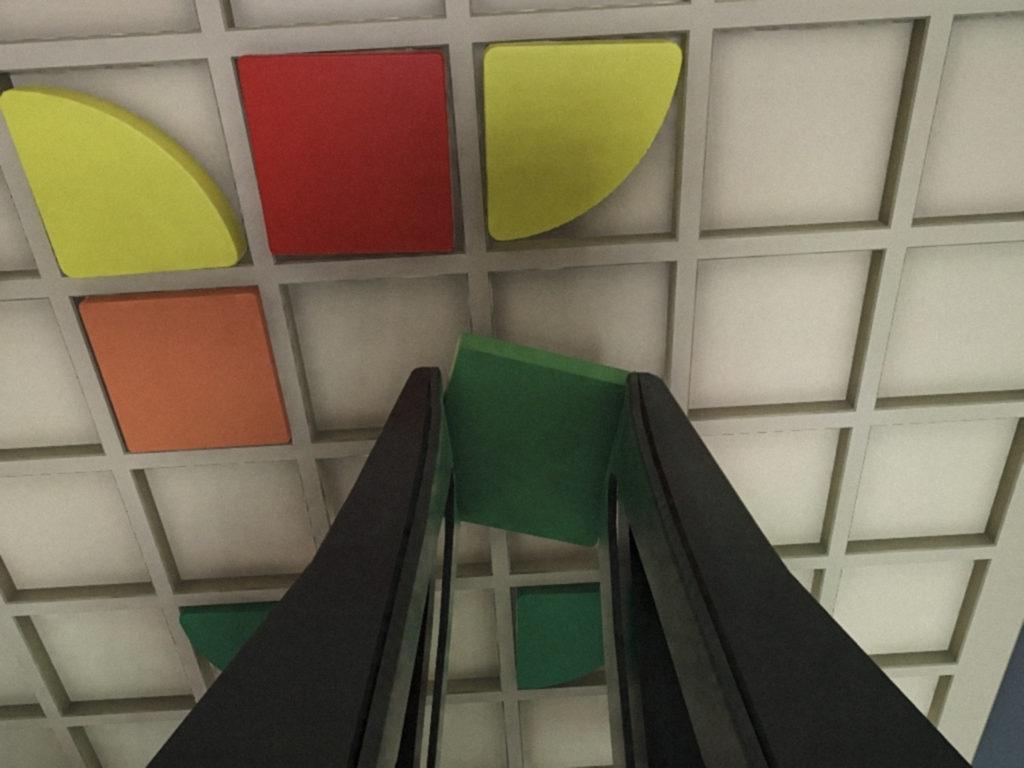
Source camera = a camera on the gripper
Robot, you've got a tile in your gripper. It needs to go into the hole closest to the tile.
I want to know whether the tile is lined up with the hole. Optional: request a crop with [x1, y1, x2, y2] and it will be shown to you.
[240, 120, 750, 630]
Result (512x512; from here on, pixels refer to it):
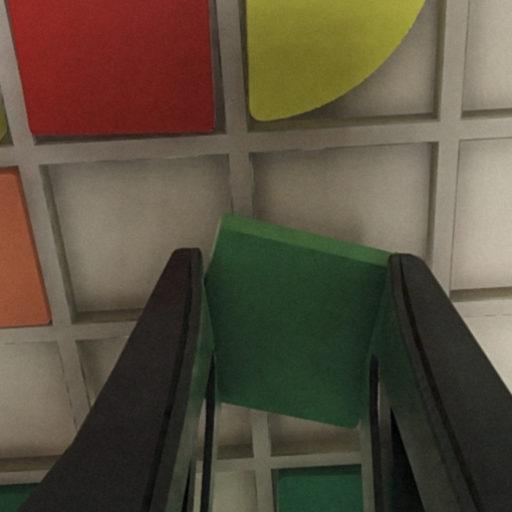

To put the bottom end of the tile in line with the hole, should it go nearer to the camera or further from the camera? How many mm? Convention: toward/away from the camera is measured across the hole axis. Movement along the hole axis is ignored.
nearer, 2.8 mm

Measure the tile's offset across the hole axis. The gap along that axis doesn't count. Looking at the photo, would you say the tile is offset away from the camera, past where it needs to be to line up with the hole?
Yes

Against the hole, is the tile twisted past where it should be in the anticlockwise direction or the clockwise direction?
clockwise

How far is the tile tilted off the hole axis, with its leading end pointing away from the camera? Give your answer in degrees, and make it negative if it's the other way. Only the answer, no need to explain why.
+0.8

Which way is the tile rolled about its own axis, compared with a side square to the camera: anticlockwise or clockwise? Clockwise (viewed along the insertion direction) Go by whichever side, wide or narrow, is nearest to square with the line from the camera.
clockwise

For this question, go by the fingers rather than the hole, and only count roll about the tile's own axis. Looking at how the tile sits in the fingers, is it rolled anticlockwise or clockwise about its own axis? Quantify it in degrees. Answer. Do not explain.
clockwise, 13.8 degrees

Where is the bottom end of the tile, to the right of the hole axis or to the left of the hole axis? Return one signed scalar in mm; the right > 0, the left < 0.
-9.3

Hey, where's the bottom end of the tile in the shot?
(291, 316)

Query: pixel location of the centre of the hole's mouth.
(344, 232)

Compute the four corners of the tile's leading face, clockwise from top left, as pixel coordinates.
(221, 210), (413, 256), (352, 408), (178, 372)

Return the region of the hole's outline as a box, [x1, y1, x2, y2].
[249, 142, 437, 312]

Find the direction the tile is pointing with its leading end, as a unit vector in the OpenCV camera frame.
[-0.02, -0.46, 0.89]

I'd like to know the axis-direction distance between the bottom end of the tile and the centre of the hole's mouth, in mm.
16.3 mm

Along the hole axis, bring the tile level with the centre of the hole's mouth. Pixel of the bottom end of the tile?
(286, 259)

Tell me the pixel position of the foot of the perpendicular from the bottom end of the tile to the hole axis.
(358, 286)
